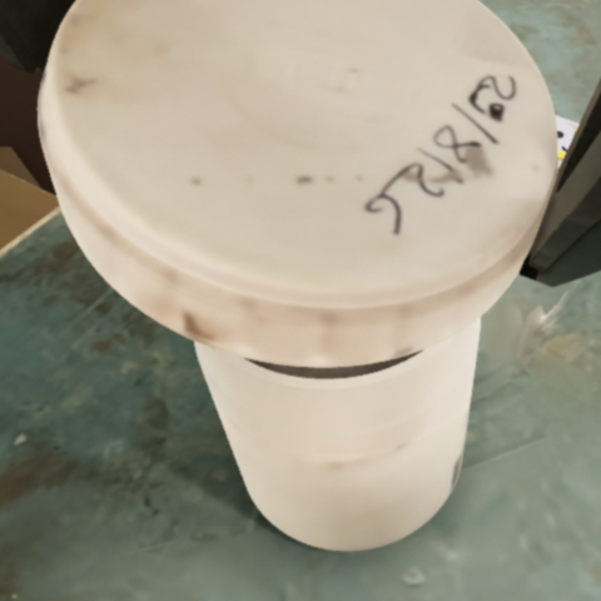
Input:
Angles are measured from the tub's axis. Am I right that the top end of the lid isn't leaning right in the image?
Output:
No
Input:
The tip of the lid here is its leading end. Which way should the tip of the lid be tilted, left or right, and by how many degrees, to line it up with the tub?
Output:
Right, 10 degrees
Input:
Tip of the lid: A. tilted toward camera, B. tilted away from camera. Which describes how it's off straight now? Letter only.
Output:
B
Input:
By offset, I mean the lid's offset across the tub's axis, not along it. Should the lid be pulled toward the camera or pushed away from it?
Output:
pushed
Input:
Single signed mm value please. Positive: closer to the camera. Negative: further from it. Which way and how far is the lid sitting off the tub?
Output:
13.5
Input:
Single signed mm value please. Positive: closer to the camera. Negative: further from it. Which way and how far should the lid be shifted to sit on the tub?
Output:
-13.5
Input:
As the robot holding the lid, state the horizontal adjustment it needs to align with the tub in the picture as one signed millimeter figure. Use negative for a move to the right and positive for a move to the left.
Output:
-1.7 mm
